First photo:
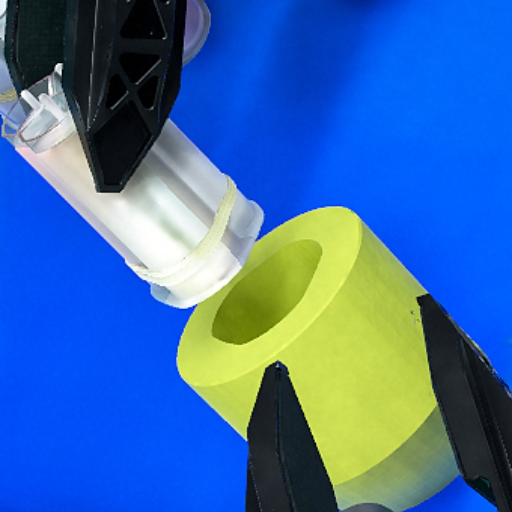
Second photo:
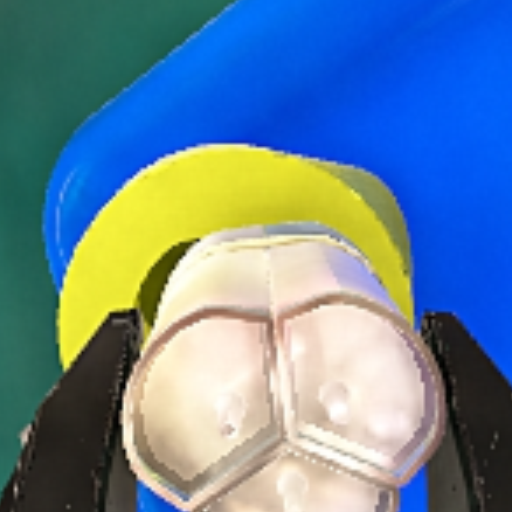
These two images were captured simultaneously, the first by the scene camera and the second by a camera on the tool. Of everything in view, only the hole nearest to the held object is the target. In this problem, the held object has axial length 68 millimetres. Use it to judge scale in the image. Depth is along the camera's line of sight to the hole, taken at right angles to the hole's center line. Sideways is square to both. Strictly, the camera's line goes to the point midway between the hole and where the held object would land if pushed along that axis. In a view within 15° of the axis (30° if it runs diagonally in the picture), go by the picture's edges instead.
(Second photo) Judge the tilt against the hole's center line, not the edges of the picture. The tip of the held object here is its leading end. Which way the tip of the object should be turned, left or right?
It should be turned to the left.
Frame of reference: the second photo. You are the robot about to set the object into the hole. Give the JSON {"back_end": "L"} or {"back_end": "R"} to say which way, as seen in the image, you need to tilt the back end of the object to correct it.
{"back_end": "R"}
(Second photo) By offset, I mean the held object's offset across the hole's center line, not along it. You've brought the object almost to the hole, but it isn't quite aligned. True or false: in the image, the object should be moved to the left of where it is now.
True
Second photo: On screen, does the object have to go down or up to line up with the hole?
Down
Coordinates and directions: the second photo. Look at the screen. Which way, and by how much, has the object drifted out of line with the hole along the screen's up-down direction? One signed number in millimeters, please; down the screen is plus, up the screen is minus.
-3.7 mm
